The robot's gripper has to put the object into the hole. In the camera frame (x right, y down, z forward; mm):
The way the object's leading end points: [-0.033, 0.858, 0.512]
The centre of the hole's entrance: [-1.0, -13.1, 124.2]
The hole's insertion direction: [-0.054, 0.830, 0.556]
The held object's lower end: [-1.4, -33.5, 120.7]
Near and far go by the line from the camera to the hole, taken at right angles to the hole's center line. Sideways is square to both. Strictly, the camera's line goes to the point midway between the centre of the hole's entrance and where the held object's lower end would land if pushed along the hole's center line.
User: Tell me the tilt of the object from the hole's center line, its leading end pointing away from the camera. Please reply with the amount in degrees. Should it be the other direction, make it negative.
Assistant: -3

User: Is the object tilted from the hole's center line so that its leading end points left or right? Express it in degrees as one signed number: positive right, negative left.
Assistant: +1

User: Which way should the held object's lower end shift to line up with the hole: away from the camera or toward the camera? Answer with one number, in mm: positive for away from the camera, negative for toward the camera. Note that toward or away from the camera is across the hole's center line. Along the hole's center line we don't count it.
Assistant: -8.5

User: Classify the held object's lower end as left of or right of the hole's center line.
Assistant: Left
